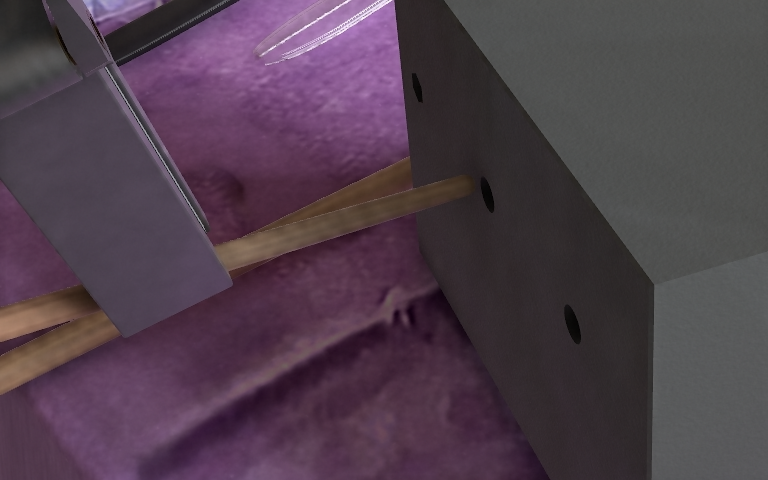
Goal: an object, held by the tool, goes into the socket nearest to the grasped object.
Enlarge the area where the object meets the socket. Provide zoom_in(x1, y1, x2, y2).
zoom_in(360, 80, 550, 270)
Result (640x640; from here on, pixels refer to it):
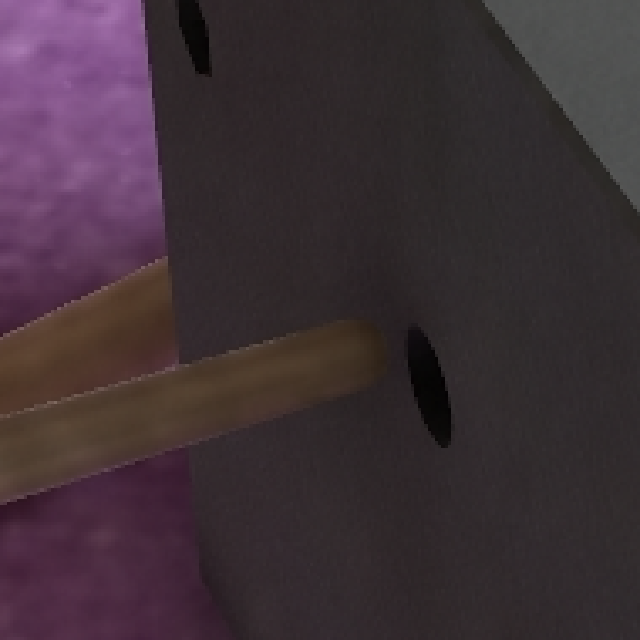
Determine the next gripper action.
Shift the object 3 mm down in the image. Then push it straight in.
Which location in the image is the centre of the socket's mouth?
(429, 386)
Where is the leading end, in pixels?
(383, 345)
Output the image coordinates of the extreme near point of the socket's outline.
(445, 382)
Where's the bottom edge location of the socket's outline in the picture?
(446, 448)
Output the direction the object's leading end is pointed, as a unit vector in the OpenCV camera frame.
[0.94, -0.28, 0.20]
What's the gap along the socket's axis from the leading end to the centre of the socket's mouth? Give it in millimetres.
2 mm
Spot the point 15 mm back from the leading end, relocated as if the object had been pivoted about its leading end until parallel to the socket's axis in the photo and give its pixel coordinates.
(132, 415)
